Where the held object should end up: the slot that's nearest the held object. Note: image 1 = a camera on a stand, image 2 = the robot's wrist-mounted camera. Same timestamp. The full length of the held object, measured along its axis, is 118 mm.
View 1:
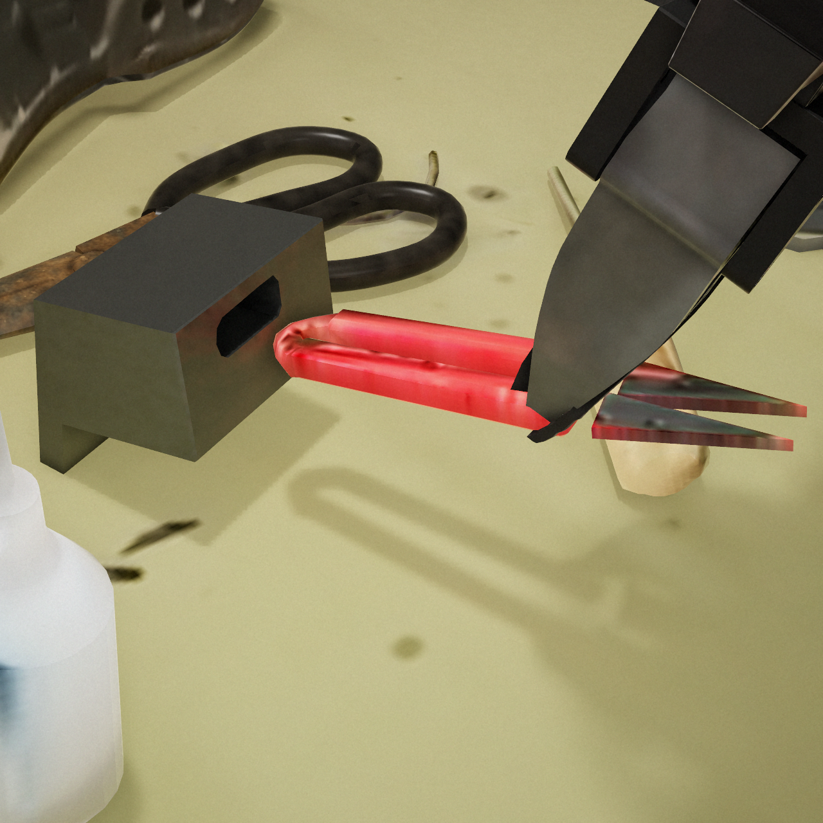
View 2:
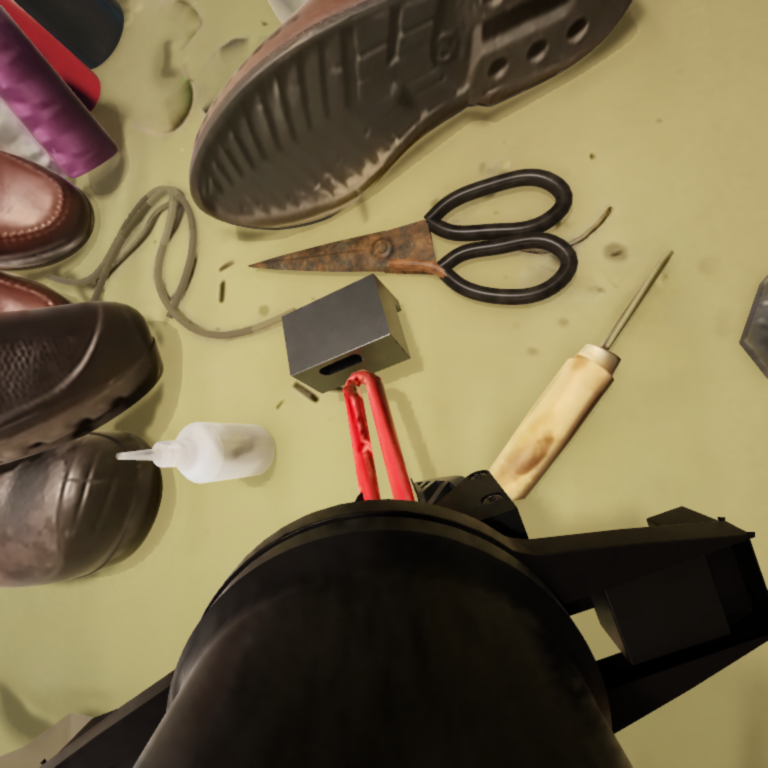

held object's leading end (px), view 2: (358,371)
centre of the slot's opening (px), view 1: (248,317)
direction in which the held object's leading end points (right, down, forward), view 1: [-0.86, -0.18, 0.49]
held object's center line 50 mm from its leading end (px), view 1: (476,376)
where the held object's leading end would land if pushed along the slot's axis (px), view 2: (357,366)
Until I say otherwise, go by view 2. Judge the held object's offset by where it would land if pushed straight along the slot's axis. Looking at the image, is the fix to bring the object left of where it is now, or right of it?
The fix is to bring it left.
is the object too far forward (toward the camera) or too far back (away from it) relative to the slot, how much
too far back, 5.2 mm
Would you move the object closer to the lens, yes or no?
Yes
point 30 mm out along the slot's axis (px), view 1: (365,344)
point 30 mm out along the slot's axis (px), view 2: (351,418)
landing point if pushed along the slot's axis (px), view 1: (268,335)
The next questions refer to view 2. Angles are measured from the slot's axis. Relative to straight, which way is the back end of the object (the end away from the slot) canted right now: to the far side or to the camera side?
Camera side
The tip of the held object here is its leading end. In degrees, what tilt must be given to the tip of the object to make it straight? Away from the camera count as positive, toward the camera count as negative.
-3°
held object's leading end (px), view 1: (280,338)
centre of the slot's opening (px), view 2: (340,365)
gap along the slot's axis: 3.2 mm
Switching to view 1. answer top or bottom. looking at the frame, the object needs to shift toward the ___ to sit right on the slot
top
